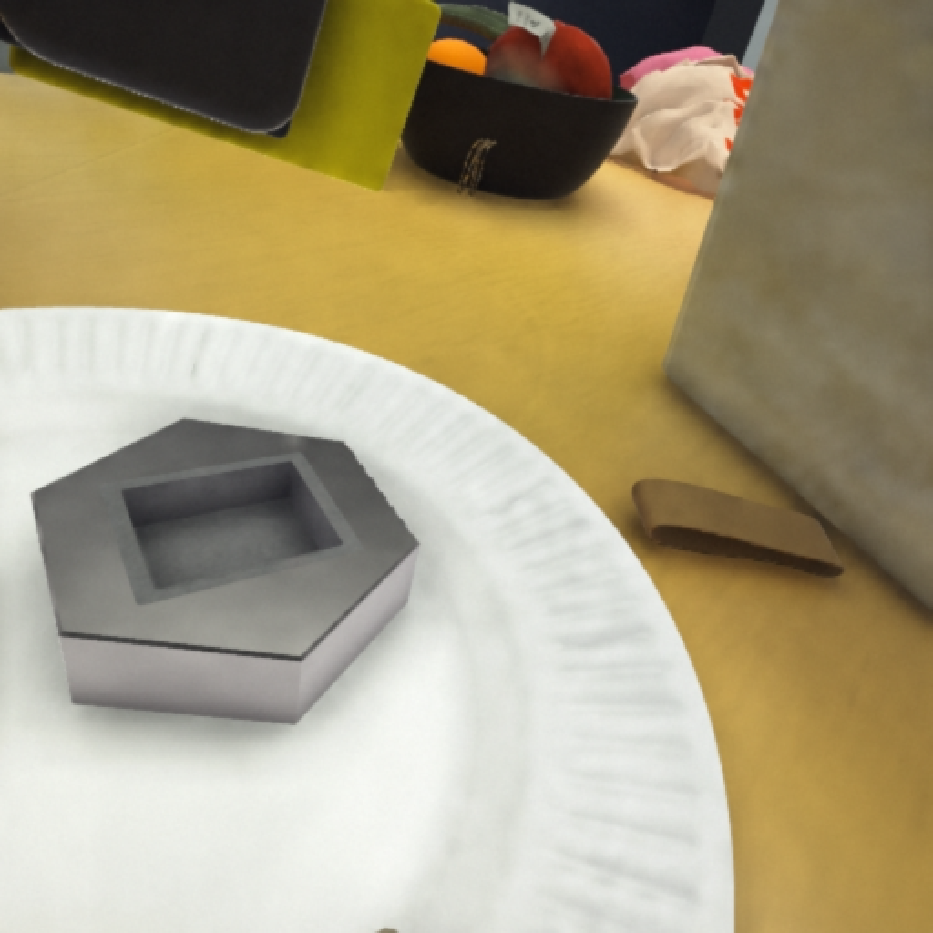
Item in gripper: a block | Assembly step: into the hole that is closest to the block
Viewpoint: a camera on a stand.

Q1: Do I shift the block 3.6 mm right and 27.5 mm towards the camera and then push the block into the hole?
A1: Not yet. That move goes the wrong way. Swing the block's tail end 12° left, pivoting on its leading end. Turn it 9° counterclockwise, as seen from its tail end. Move the block 3.6 mm right and 27.5 mm away from the camera. Then slide it straight in.

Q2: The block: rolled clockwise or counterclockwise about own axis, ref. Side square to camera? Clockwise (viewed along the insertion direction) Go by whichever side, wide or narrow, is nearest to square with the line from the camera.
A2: counterclockwise
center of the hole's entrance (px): (232, 517)
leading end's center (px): (204, 107)
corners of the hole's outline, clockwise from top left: (120, 489), (291, 460), (344, 544), (154, 590)
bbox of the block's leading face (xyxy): [7, 21, 383, 196]
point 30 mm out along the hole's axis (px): (233, 384)
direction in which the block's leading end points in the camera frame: [-0.38, 0.80, 0.47]
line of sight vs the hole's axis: 49°
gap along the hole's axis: 78.7 mm
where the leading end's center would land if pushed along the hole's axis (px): (210, 626)
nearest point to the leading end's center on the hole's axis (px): (237, 67)
